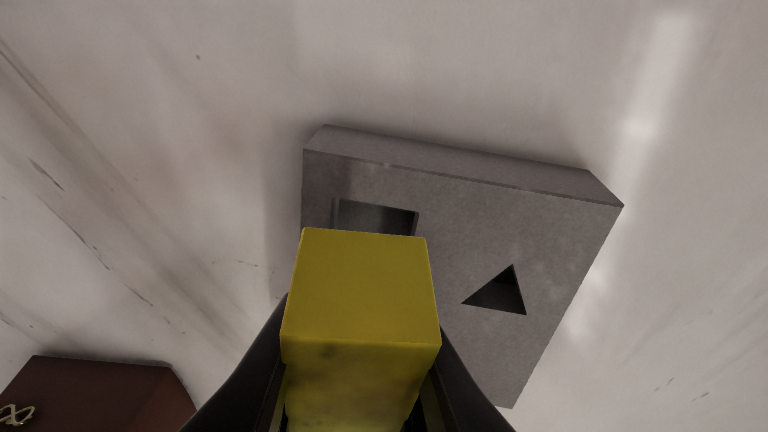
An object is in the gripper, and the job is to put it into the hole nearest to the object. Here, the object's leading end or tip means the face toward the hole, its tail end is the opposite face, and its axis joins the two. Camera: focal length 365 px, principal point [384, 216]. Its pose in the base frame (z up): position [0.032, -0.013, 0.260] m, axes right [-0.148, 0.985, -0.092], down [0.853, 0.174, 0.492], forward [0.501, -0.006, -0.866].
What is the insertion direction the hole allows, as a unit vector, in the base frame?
[0.00, 0.00, -1.00]
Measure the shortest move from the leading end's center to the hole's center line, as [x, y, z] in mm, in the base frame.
[13.1, 0.4, 0.0]
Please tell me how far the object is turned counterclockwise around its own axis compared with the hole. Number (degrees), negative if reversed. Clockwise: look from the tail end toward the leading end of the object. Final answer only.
0
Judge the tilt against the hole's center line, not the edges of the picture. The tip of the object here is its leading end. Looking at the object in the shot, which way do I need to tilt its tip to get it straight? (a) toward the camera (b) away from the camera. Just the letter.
b
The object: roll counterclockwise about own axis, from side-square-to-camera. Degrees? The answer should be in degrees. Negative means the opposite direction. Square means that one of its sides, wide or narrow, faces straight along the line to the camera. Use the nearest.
-4
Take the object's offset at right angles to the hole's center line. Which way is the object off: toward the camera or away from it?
Toward the camera, 13.1 mm.
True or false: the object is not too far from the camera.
True
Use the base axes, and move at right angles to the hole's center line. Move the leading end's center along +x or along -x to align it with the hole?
+x
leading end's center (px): [354, 303]
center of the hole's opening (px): [365, 271]
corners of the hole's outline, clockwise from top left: [331, 196], [419, 212], [392, 331], [321, 318]
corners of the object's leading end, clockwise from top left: [302, 224], [426, 235], [390, 356], [302, 352]
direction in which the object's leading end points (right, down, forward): [-0.02, -0.65, 0.76]
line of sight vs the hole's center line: 39°
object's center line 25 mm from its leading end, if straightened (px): [337, 379]
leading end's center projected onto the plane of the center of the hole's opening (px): [368, 242]
